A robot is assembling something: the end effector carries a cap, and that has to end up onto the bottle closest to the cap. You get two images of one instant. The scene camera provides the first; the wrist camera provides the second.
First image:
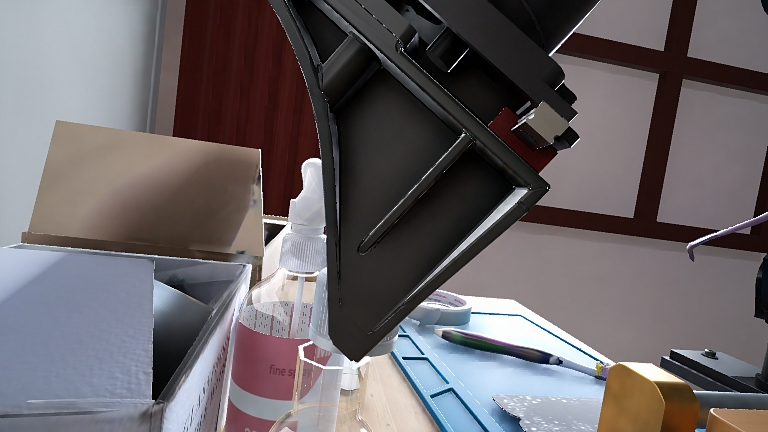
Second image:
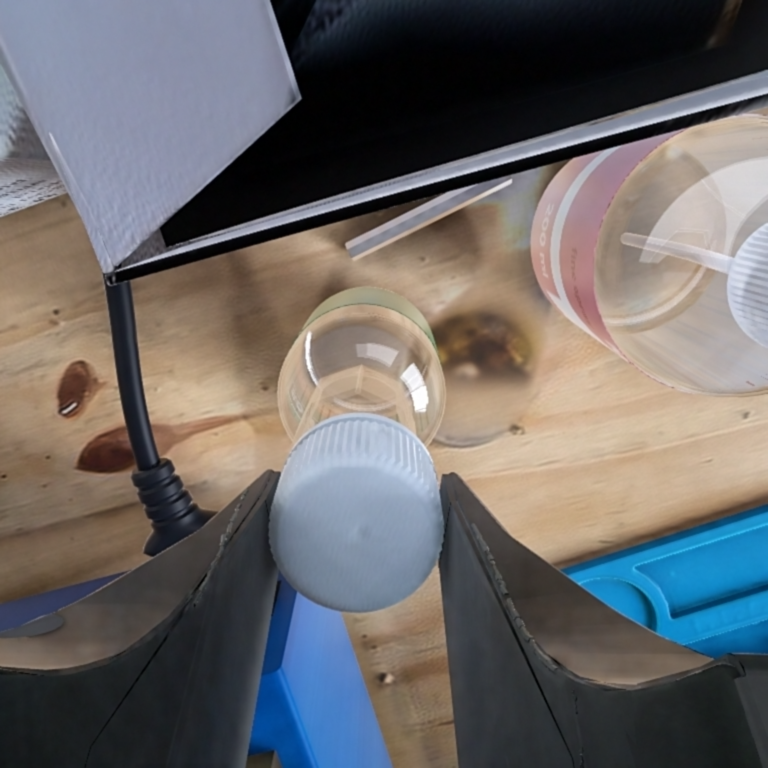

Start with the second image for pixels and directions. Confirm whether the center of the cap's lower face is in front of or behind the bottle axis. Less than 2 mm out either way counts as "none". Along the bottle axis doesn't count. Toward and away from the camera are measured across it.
Behind

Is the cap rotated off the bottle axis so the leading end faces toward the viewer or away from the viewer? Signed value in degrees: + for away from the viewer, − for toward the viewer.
0

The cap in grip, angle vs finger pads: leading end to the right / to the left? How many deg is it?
1° left

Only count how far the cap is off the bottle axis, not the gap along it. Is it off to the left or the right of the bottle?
right
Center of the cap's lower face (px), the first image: [353, 338]
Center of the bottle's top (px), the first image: [333, 352]
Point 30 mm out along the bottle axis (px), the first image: [344, 271]
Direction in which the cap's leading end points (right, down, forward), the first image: [-0.14, 0.99, 0.07]
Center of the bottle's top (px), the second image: [354, 448]
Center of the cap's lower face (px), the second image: [359, 486]
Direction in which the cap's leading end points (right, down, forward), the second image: [0.00, -0.26, 0.96]
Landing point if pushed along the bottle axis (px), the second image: [360, 475]
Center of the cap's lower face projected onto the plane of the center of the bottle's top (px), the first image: [350, 354]
